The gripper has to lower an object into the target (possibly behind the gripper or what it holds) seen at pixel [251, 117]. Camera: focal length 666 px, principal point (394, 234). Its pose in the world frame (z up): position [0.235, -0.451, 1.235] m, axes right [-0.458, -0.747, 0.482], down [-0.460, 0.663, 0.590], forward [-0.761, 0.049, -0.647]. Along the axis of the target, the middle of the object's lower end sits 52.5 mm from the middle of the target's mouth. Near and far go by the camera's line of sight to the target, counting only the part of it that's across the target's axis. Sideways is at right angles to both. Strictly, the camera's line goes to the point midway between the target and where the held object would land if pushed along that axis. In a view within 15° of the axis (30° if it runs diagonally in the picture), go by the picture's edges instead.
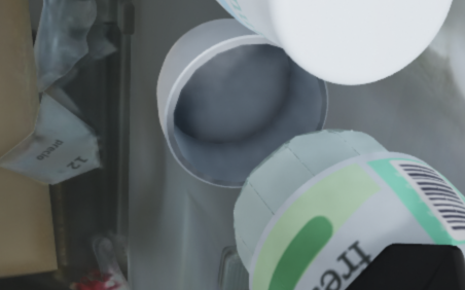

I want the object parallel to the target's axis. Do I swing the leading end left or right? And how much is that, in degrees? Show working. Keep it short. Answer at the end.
Leading end at (316, 206)
20 mm back along its center line: (353, 249)
If it were straight, that would be at (349, 252)
The difference has a component of 5.1 px right
At about 4.16 px/mm, that's 5.1 / 4.16 = 1.2 mm
Its tail end leans asin(1.2 / 20) = 3° that way, so its leading end points left
Answer: 3° right

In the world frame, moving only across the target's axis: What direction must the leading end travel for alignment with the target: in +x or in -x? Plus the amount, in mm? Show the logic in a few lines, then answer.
Move right ≈ -0.1 mm, along [-0.16, -0.99, 0.00]
Move away from the camera ≈ 2.4 mm, along [-0.99, 0.16, 0.00]
x: -0.1 × -0.16 + 2.4 × -0.99 = -2.4 mm
Answer: 2.4 mm -x

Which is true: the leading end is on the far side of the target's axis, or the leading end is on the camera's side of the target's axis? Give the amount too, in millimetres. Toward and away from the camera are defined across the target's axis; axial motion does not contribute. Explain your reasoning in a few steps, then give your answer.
Leading end at (316, 206), target at (251, 117)
Gap along the axis ≈ 52.5 mm
Pushed straight in, it lands at (247, 111)
Its miss has a component of 6.7 px towards the camera
Scale that way ≈ 2.74 px/mm
Offset = 6.7 / 2.74 = 2.4 mm
Answer: 2.4 mm to the camera's side

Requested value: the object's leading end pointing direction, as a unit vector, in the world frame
[0.00, 0.06, -1.00]

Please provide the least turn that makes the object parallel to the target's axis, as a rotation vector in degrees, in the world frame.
[-4, 0, 0]
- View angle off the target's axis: 35°
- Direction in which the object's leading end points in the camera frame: [-0.53, -0.55, 0.65]
